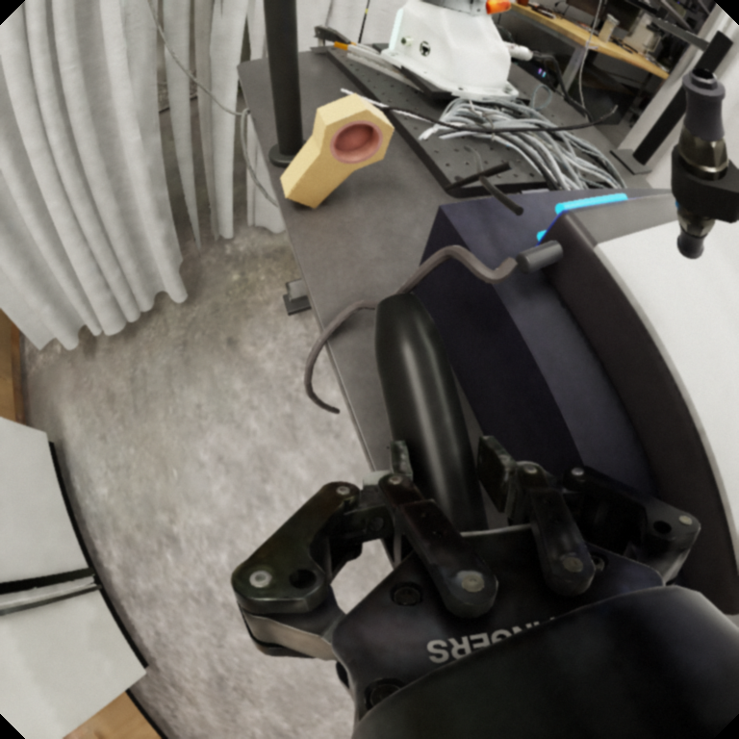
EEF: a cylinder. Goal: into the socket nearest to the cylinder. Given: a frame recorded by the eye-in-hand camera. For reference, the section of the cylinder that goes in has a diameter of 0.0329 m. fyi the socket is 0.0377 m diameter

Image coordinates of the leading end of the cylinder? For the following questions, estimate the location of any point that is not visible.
[396, 302]

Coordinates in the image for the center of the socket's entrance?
[356, 142]

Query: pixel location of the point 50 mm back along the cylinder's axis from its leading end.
[417, 385]

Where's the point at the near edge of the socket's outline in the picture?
[348, 126]

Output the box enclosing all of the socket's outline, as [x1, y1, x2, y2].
[333, 123, 379, 160]

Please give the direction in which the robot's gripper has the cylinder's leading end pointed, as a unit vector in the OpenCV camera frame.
[-0.20, -0.94, 0.27]

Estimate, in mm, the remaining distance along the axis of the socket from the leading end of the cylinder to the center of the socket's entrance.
148.0 mm

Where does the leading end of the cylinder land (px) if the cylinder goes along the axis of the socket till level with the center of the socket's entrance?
[331, 152]

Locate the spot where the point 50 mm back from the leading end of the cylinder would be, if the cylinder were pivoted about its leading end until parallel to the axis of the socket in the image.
[428, 382]

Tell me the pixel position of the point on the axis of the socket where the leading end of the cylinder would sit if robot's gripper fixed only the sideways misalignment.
[431, 289]

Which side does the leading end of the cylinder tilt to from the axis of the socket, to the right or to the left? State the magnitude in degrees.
Right, 7°
